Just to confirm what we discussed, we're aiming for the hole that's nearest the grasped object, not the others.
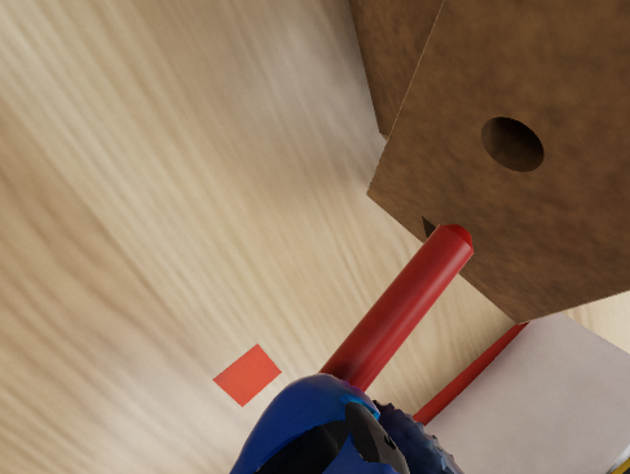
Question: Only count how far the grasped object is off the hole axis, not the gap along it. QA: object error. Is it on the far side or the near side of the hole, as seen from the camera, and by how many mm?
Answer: Far side, 6 mm
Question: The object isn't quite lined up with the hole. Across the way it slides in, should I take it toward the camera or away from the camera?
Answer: toward
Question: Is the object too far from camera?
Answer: Yes
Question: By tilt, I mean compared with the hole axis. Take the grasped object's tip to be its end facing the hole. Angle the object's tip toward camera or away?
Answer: away
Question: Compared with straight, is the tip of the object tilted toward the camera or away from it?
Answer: The tip is tilted 16.0° toward the camera.
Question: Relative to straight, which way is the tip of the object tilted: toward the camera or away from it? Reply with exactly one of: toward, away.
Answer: toward
